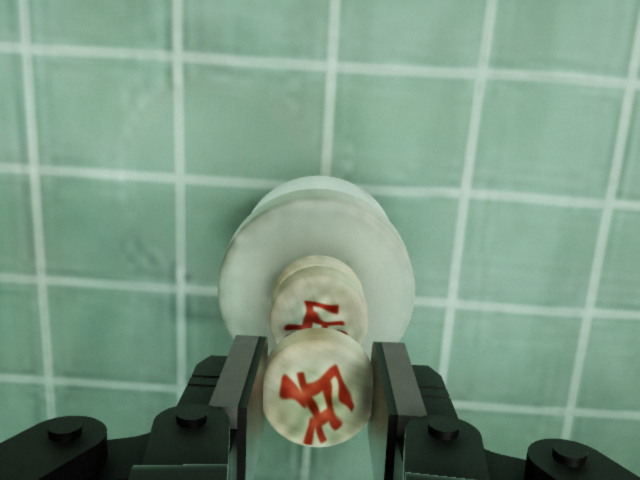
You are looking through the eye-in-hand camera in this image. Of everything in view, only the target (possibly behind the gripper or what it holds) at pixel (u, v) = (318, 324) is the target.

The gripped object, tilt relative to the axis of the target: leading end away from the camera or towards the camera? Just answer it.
away
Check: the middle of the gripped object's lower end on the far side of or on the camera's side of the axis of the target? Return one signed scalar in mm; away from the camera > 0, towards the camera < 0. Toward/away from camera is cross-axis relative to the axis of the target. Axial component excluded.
+4.5
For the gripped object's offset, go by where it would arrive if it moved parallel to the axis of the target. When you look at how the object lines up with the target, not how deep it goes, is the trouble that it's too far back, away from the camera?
Yes
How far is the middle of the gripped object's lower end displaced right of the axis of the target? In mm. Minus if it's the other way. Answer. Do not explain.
+0.4
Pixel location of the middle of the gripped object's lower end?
[318, 377]
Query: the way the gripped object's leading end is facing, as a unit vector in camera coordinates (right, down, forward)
[0.01, -0.24, 0.97]
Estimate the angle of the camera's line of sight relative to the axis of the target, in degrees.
24 deg
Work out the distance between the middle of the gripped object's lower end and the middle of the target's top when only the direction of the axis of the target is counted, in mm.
19.1 mm
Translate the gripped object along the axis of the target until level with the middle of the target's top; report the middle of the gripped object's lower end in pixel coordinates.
[319, 340]
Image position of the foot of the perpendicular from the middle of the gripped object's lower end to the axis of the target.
[317, 359]
